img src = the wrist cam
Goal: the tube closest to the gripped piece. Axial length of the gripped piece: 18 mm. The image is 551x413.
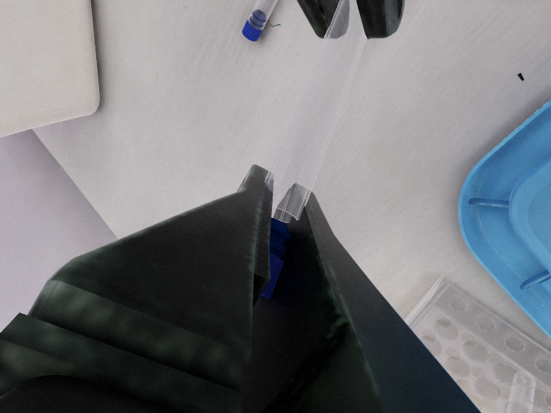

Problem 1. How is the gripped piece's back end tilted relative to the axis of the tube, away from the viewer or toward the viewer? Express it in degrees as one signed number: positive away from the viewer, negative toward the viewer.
-6

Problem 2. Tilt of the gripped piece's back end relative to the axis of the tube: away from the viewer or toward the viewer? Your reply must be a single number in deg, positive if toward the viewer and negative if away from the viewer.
+6

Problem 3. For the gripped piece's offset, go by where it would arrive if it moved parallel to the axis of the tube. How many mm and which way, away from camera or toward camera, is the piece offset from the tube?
1.7 mm away from the camera.

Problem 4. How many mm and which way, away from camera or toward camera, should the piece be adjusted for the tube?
1.7 mm toward the camera.

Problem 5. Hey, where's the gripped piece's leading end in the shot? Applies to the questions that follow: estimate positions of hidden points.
(274, 223)

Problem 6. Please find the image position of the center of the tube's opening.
(277, 213)

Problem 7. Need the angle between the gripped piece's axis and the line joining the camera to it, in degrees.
72°

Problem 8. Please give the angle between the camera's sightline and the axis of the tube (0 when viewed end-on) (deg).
76°

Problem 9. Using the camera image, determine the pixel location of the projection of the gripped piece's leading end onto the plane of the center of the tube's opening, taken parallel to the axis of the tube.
(277, 215)
